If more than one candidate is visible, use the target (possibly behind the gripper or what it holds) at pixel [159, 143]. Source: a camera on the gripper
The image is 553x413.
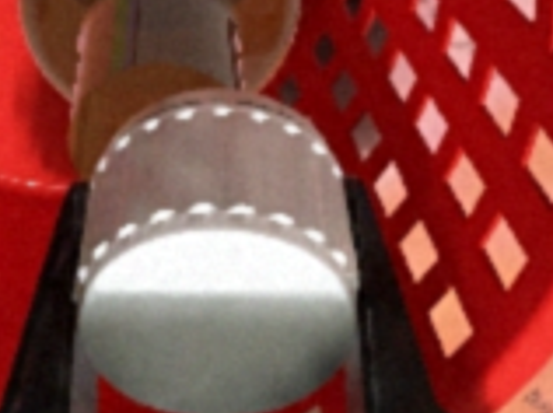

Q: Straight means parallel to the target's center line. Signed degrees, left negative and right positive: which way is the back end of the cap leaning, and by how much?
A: -3°
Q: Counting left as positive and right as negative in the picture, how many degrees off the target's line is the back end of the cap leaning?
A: 3°
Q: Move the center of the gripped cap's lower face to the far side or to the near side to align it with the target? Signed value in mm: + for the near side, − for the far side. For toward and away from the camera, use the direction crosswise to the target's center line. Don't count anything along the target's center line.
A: 3.7
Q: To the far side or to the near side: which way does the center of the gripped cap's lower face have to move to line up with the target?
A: Near side
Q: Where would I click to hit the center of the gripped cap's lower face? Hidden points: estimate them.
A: (218, 189)
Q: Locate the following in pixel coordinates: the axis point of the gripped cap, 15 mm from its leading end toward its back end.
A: (217, 269)
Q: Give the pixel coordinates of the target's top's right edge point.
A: (252, 138)
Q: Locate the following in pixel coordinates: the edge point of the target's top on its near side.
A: (153, 63)
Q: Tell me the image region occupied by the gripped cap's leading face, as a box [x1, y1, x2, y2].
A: [97, 86, 337, 276]
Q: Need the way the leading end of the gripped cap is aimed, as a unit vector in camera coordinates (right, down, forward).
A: [0.03, -0.64, 0.77]
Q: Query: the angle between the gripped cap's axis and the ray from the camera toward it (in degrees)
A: 38
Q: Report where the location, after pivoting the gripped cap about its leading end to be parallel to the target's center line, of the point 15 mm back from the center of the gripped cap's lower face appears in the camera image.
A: (225, 269)
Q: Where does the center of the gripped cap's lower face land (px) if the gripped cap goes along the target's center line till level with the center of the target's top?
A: (215, 163)
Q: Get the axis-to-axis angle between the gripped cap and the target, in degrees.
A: 4
